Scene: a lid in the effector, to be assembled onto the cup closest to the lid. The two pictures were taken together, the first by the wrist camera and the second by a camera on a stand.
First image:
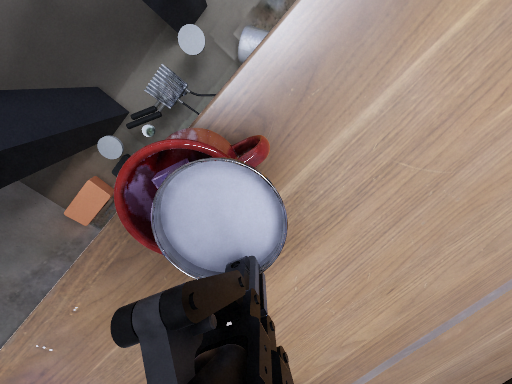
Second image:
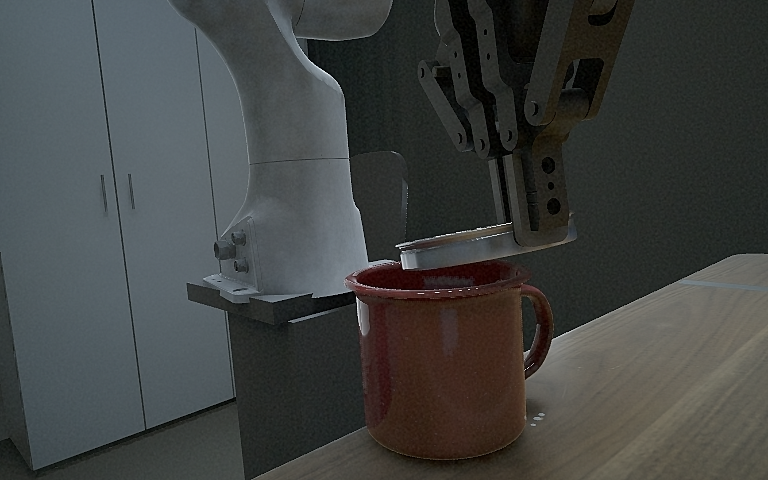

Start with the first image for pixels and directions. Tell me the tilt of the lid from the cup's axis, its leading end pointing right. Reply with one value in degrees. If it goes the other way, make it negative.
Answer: 9
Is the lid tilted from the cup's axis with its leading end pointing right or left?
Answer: right
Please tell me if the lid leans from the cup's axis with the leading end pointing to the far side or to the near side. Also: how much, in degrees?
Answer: far side, 4°
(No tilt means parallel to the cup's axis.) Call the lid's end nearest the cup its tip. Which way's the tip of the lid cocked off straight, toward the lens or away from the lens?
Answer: Away
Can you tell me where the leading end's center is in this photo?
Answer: (222, 218)
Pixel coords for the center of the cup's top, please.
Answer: (184, 206)
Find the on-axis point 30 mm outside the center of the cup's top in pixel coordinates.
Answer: (176, 229)
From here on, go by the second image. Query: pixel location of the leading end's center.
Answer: (487, 254)
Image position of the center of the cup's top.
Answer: (435, 271)
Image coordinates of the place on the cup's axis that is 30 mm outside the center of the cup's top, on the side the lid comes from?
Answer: (432, 212)
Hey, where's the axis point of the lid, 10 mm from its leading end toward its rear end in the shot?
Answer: (483, 234)
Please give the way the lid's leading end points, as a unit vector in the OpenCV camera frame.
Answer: [0.19, 0.98, -0.01]
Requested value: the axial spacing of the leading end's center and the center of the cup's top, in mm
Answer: 8 mm
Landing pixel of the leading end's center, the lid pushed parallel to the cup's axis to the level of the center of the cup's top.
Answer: (488, 270)
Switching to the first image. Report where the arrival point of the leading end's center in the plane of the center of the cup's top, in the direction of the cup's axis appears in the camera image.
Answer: (222, 212)
